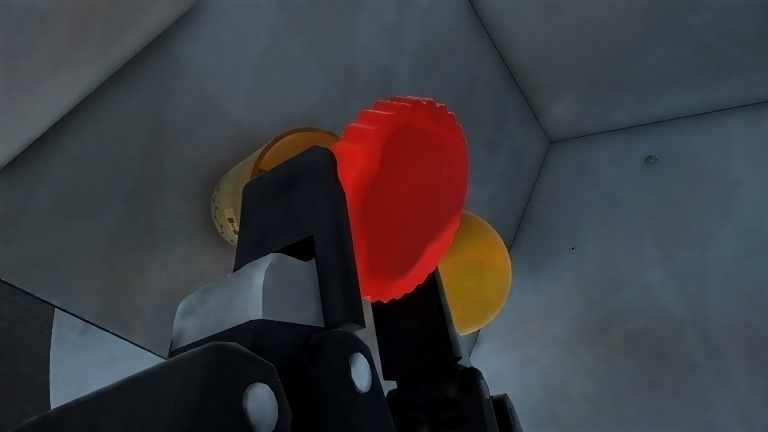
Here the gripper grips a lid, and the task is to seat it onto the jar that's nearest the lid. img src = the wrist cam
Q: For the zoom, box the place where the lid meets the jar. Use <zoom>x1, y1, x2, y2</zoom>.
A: <zoom>180, 72, 540, 432</zoom>
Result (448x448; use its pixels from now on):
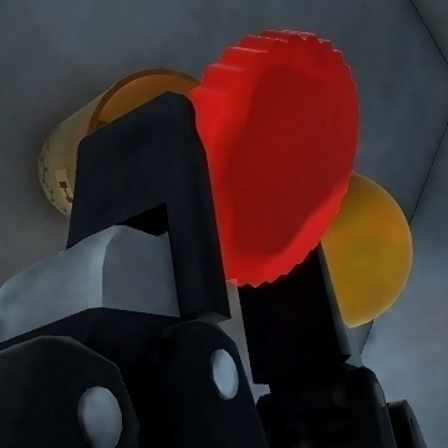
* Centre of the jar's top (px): (173, 157)
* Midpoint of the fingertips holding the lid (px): (212, 170)
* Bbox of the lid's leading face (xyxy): [164, 29, 332, 272]
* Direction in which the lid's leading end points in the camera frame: [-0.74, -0.27, 0.62]
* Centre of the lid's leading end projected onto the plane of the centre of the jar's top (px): (179, 166)

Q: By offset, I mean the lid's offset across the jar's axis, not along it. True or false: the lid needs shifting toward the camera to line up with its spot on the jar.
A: True

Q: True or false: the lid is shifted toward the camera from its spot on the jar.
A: False

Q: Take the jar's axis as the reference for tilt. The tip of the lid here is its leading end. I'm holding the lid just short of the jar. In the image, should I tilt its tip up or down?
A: Down

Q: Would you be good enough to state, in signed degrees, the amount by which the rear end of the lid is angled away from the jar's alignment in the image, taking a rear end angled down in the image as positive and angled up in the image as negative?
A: +19°

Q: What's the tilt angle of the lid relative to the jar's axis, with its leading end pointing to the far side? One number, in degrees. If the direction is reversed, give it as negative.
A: -8

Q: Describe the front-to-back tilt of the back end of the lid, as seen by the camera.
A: Leaning away from the camera
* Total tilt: 21°
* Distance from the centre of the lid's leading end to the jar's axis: 3.0 mm
